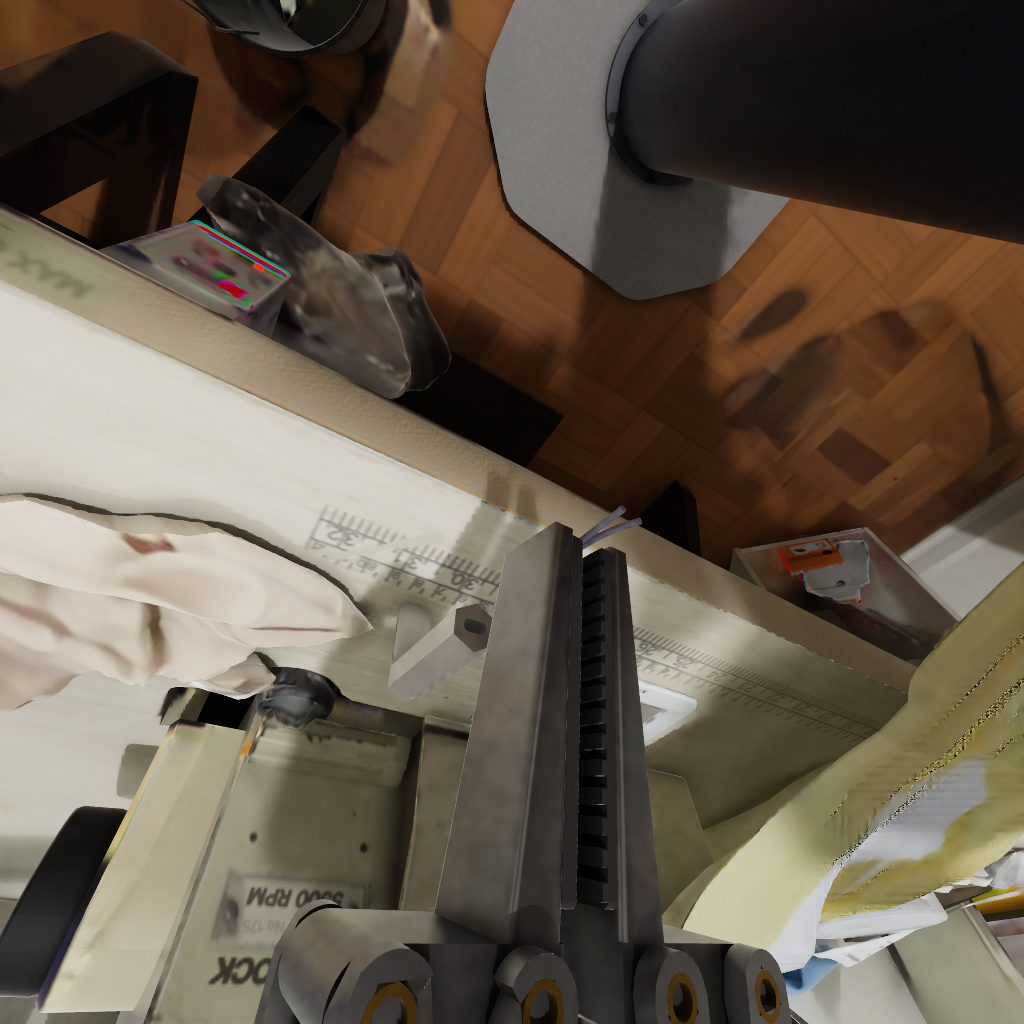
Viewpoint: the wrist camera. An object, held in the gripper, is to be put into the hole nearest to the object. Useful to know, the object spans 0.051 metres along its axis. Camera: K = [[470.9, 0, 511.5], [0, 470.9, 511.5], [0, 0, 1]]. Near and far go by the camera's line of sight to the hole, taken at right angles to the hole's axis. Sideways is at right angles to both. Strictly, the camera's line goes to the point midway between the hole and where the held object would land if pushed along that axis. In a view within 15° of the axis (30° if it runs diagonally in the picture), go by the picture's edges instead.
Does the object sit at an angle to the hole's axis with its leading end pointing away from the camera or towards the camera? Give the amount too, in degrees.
Towards, 0.5 deg
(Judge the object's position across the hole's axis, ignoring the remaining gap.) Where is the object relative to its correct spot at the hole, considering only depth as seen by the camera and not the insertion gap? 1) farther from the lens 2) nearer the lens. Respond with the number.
2
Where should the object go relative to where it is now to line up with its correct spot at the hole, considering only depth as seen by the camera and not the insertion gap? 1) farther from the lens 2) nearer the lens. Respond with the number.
1
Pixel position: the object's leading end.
[496, 611]
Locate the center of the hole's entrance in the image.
[475, 626]
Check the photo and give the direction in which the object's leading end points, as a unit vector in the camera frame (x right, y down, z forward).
[-0.54, 0.54, 0.64]
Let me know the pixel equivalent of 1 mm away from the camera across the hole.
2.8
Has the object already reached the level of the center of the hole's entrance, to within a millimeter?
No
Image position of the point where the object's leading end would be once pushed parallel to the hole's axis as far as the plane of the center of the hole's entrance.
[470, 631]
